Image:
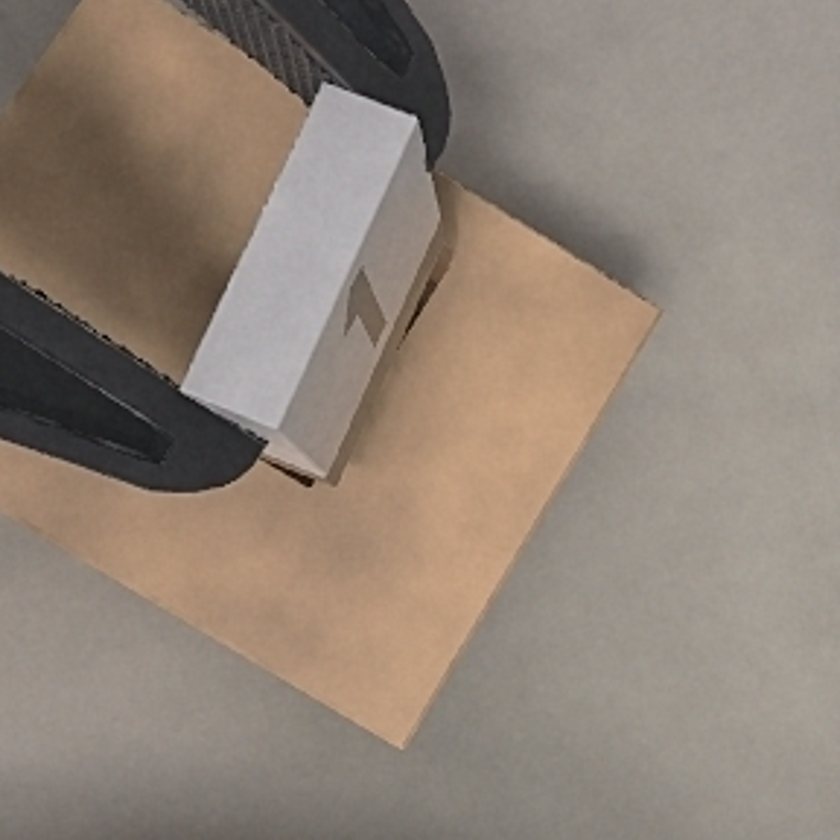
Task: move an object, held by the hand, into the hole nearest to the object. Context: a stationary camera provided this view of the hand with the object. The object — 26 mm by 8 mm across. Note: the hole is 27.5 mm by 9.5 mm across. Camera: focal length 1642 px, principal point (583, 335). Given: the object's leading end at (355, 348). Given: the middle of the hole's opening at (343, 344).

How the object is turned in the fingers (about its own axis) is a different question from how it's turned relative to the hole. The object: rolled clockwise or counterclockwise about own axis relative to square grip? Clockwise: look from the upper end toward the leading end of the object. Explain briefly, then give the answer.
Across its leading end, its midline runs from (300, 473) to (409, 228)
Square in the fingers, that would run from (283, 465) to (425, 236)
So it's rolled about 8° counterclockwise
Answer: counterclockwise
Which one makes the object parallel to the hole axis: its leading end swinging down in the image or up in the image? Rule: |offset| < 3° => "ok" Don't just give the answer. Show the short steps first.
Leading end at (355, 348)
30 mm back along its center line: (310, 268)
If it were straight, that would be at (361, 301)
The difference has a component of 33.1 px up in the image
At about 12.81 px/mm, that's 33.1 / 12.81 = 2.6 mm
Its upper end leans asin(2.6 / 30) = 5° that way, so its leading end points down in the image
Answer: up
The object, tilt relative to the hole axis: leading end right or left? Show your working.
Leading end at (355, 348)
30 mm back along its center line: (310, 268)
If it were straight, that would be at (361, 301)
The difference has a component of 51.9 px left
At about 13.12 px/mm, that's 51.9 / 13.12 = 4.0 mm
Its upper end leans asin(4.0 / 30) = 8° that way, so its leading end points right
Answer: right
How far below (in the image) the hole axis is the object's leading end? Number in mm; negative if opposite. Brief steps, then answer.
Leading end at (355, 348), hole at (343, 344)
Gap along the axis ≈ 5.8 mm
Pushed straight in, it lands at (354, 356)
Its miss has a component of 11.4 px down in the image
Scale that way ≈ 10.09 px/mm
Offset = 11.4 / 10.09 = 1.1 mm
Answer: 1.1
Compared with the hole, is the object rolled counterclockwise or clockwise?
counterclockwise
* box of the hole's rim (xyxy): [225, 203, 457, 489]
